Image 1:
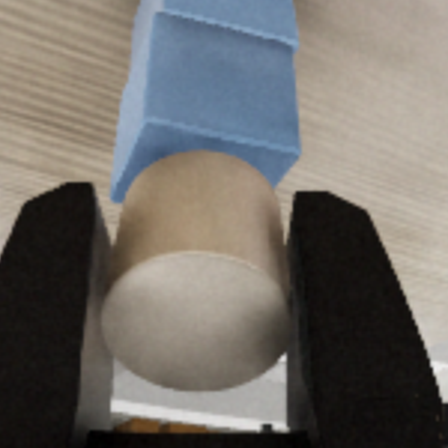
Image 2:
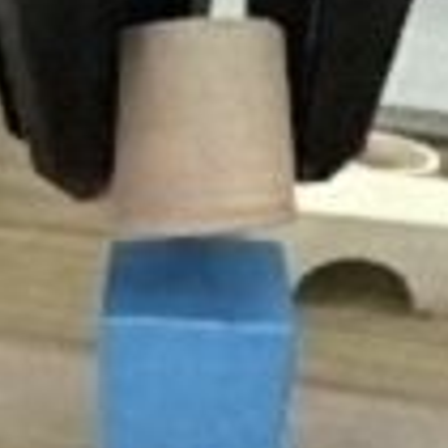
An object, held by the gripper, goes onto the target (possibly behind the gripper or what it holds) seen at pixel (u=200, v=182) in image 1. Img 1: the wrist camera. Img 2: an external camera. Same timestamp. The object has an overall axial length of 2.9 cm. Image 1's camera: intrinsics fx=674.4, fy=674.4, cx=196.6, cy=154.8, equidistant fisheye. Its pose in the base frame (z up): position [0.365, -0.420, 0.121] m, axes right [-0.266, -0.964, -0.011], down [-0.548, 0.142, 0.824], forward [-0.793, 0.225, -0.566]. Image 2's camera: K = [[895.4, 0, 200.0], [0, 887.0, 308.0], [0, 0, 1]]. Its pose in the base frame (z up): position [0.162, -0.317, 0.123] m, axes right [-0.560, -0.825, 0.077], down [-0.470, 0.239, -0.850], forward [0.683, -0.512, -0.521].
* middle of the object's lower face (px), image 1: (201,218)
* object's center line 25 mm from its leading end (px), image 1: (197,311)
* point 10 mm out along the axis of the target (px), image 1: (199,229)
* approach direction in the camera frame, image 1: [0.01, -0.82, 0.57]
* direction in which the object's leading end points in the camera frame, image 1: [0.03, -0.49, 0.87]
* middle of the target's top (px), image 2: (198,273)
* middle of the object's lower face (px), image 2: (204,231)
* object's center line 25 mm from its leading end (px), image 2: (189,67)
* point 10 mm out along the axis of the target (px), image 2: (203,217)
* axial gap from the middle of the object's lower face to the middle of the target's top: 8 mm
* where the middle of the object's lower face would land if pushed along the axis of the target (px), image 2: (200,273)
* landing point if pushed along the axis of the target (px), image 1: (201,182)

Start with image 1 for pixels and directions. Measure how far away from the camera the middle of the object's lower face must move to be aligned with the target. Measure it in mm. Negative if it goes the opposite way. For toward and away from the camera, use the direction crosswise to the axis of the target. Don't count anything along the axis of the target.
0

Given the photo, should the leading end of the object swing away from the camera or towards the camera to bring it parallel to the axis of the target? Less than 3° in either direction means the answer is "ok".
towards

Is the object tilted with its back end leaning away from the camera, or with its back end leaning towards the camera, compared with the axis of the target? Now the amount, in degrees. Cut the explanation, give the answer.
towards, 26°

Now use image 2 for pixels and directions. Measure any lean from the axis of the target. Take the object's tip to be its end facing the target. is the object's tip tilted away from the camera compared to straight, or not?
no

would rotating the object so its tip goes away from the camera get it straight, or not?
yes
